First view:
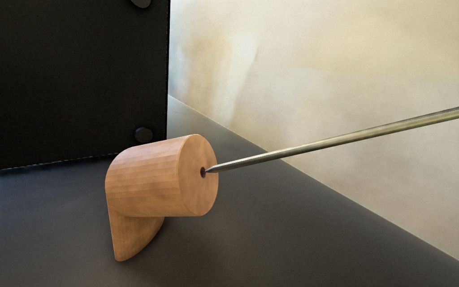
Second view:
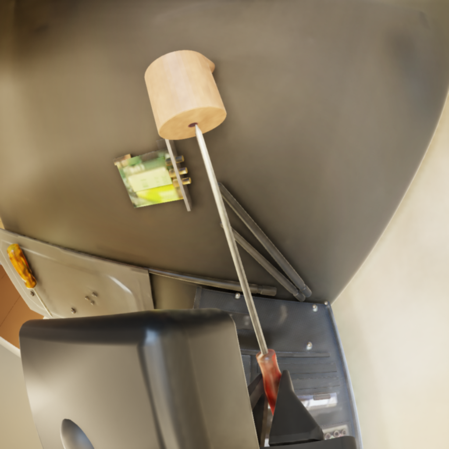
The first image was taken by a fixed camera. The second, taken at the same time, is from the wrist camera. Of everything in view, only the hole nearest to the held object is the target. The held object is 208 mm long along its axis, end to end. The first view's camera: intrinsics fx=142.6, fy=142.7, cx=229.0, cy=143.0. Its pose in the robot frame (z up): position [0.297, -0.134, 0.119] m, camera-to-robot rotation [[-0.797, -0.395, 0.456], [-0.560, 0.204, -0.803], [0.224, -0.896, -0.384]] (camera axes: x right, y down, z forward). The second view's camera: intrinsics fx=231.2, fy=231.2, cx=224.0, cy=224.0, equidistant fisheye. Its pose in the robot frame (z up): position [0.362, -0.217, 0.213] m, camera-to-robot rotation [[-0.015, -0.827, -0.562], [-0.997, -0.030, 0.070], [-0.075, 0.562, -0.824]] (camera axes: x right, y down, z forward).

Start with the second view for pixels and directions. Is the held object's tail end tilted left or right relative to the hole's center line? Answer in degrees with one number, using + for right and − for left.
-1

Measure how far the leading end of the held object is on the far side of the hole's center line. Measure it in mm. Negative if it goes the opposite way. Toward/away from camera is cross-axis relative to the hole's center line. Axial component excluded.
0.0

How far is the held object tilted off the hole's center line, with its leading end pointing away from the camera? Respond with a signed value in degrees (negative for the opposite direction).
6

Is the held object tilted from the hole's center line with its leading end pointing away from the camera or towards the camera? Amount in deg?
6° away
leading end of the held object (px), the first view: (205, 171)
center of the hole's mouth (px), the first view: (203, 172)
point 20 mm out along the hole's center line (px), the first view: (237, 168)
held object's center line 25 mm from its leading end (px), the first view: (247, 161)
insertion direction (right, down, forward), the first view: [-0.94, 0.16, 0.30]
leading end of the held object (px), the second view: (195, 124)
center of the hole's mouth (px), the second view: (192, 124)
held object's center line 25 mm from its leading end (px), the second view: (206, 160)
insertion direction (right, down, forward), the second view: [-0.30, -0.95, -0.05]
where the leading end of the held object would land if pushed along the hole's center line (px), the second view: (195, 124)
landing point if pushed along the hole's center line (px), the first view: (204, 171)

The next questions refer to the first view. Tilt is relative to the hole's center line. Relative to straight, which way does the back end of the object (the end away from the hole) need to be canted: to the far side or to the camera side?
Far side
